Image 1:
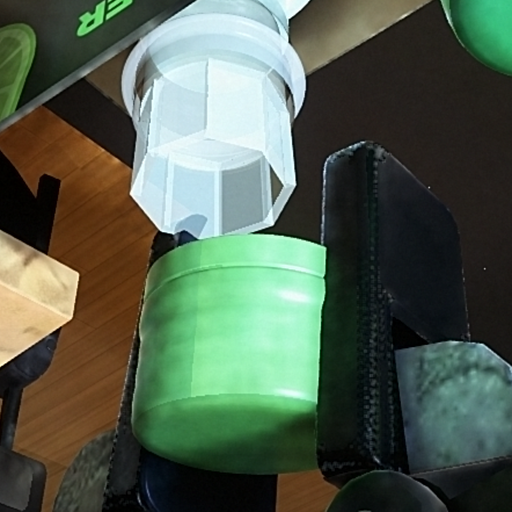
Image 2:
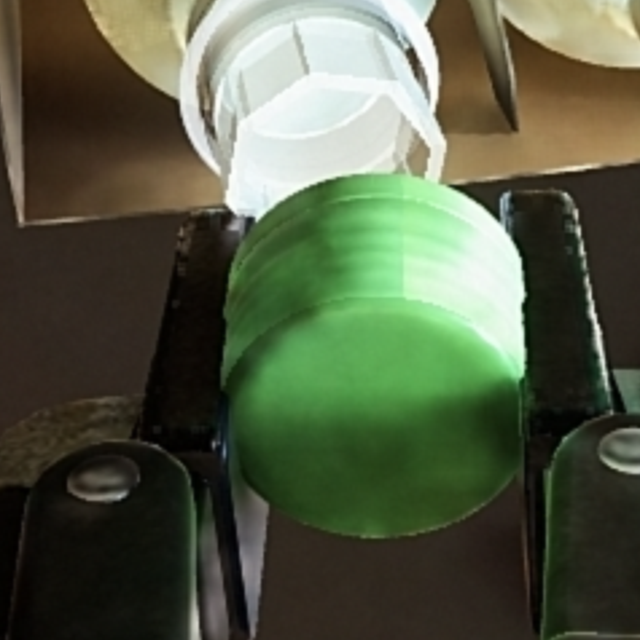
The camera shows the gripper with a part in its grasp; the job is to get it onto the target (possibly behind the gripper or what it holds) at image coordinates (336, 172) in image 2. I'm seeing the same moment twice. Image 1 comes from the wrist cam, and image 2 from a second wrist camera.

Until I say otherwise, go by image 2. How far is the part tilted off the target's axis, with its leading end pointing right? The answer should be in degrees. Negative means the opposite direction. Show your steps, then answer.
Leading end at (377, 296)
10 mm back along its center line: (376, 369)
If it were straight, that would be at (396, 357)
The difference has a component of 22.3 px left
At about 12.22 px/mm, that's 22.3 / 12.22 = 1.8 mm
Its back end leans asin(1.8 / 10) = 10° that way, so its leading end points right
Answer: +10
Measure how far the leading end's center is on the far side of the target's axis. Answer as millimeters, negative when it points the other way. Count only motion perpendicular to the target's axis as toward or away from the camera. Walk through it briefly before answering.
Image 2: leading end at (377, 296), target at (336, 172)
Image 1: leading end at (256, 288), target at (212, 189)
Let g be the gap along the axis, d the offset away from image 2's camera, and s the offset to the right in image 2
s ≈ 0.2 mm
In image 2 it looks 11.4 mm out along the axis: 0.46 g + 0.89 d = 11.4
In image 1 it looks 11.5 mm out along the axis: 0.73 g + 0.42 d - 0.54 s = 11.5
Solving: g = 12.1 mm, d = 6.5 mm
Answer: +6.5
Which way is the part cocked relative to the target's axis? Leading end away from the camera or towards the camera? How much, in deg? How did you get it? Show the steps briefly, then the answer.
Leading end at (377, 296)
10 mm back along its center line: (376, 369)
If it were straight, that would be at (396, 357)
The difference has a component of 6.3 px away from the camera
At about 10.21 px/mm, that's 6.3 / 10.21 = 0.6 mm
Its back end leans asin(0.6 / 10) = 3° that way, so its leading end points towards the camera
Answer: towards, 3°
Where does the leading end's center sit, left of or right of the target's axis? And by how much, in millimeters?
right, 0.2 mm
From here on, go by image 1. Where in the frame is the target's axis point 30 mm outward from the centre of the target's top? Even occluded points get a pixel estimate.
(210, 416)
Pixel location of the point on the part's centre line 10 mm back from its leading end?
(253, 373)
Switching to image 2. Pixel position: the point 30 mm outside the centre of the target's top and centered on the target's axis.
(389, 344)
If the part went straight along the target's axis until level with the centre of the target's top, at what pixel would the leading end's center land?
(356, 230)
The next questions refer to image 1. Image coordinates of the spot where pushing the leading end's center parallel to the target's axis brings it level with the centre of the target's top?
(253, 209)
